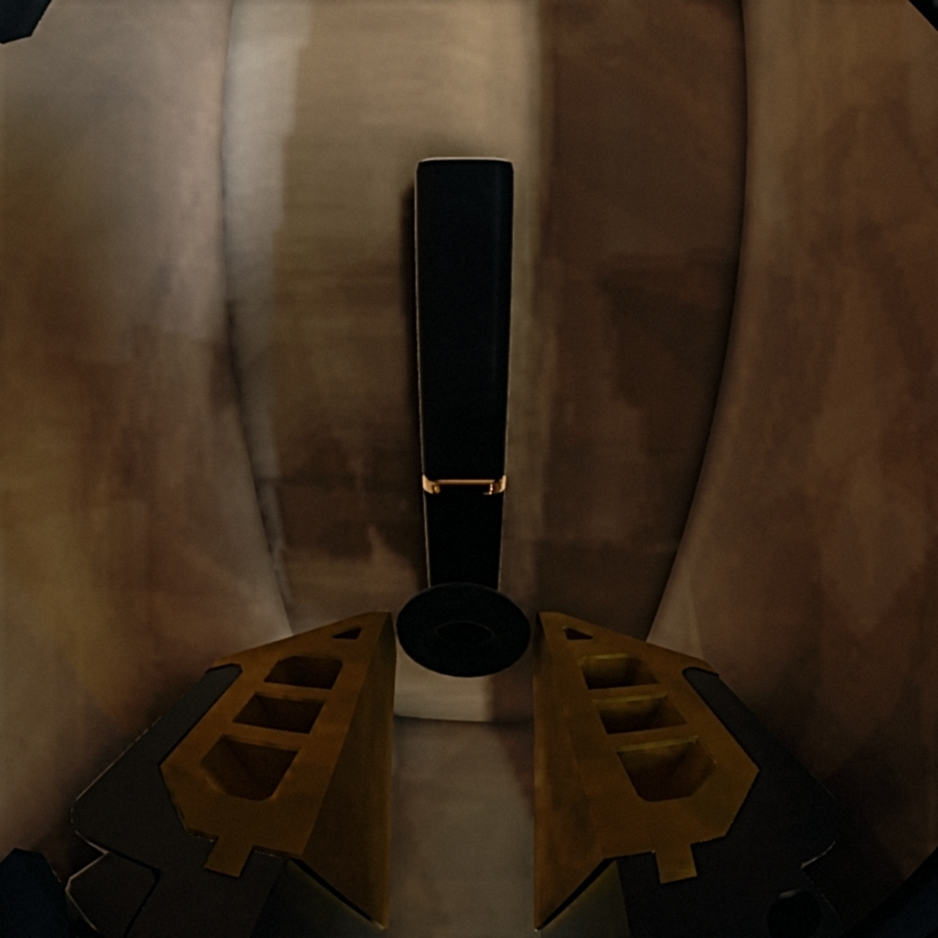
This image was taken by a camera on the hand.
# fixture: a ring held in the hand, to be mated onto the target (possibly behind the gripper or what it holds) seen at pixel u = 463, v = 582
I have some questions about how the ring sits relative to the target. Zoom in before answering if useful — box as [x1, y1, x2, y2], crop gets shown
[330, 430, 680, 780]
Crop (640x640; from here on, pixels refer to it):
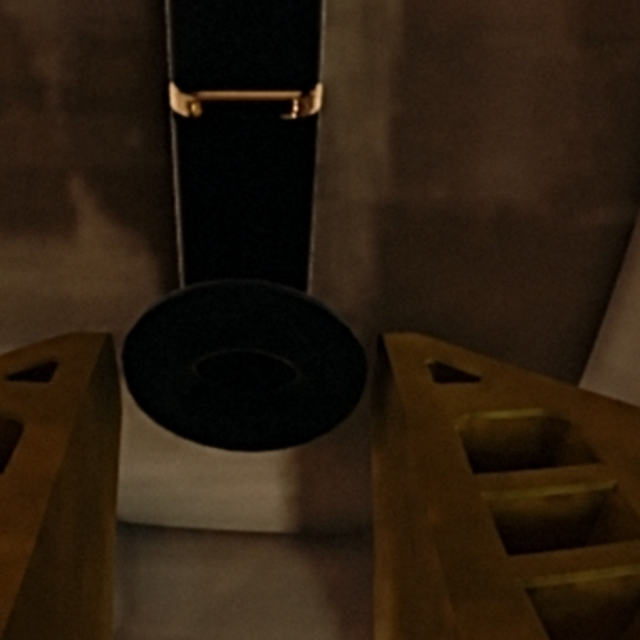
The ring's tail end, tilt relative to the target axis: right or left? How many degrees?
0°
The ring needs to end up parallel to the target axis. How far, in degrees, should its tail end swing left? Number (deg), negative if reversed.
0
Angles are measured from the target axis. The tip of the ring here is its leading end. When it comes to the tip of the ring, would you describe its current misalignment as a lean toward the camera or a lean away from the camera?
Toward
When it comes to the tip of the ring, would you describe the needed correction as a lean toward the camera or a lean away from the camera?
Away
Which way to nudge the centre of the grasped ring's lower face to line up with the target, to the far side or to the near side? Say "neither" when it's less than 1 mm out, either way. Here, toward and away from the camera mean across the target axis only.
near side
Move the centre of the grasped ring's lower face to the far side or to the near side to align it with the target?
near side
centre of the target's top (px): (244, 278)
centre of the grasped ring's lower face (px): (246, 349)
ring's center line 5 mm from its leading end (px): (245, 386)
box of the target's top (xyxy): [174, 95, 316, 411]
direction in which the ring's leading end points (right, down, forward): [0.01, -0.55, 0.84]
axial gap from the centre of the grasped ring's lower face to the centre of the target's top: 4 mm
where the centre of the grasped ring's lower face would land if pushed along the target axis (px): (246, 323)
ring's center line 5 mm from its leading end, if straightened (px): (245, 383)
